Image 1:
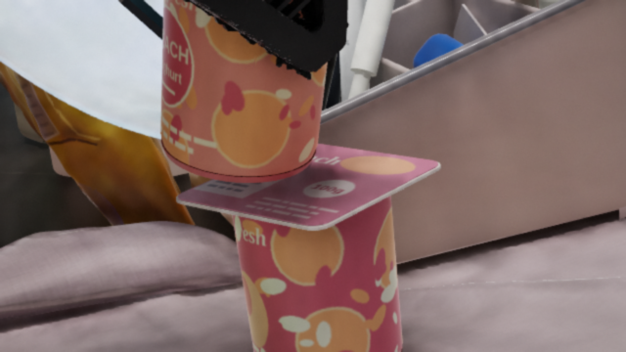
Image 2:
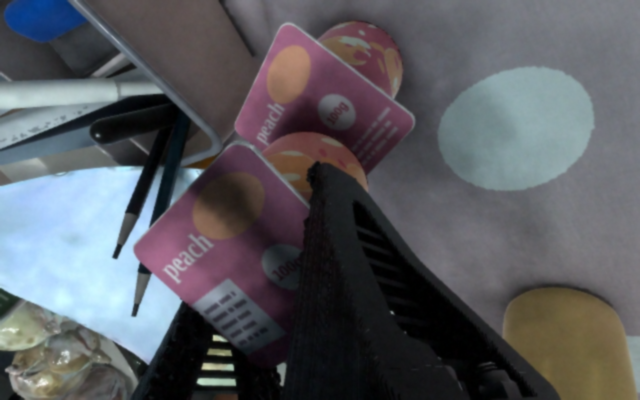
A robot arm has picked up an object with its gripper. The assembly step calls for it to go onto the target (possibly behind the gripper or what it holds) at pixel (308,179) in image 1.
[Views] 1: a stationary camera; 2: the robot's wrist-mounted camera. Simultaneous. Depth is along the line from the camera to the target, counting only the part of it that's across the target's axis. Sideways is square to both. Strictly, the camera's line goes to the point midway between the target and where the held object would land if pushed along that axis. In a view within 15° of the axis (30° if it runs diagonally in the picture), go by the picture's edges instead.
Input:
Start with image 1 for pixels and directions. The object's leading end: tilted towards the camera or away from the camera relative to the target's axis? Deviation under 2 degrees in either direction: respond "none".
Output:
away

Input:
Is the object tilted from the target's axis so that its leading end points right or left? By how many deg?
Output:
11 degrees left

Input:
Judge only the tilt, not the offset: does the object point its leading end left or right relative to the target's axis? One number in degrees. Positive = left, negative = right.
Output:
11
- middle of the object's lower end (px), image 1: [238, 149]
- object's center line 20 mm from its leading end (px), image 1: [242, 90]
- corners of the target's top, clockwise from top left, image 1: [168, 197], [301, 139], [448, 161], [318, 228]
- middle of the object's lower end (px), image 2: [313, 182]
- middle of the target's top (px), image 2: [314, 126]
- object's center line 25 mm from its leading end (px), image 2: [295, 211]
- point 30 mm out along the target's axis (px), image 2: [284, 166]
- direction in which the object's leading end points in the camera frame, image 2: [0.27, -0.47, 0.84]
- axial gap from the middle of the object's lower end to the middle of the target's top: 12 mm
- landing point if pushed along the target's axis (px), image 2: [323, 166]
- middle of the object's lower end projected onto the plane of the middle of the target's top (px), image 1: [243, 186]

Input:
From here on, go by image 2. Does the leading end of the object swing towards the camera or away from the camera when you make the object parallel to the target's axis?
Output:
towards

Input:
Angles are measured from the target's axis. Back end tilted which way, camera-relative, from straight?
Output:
Toward the camera.
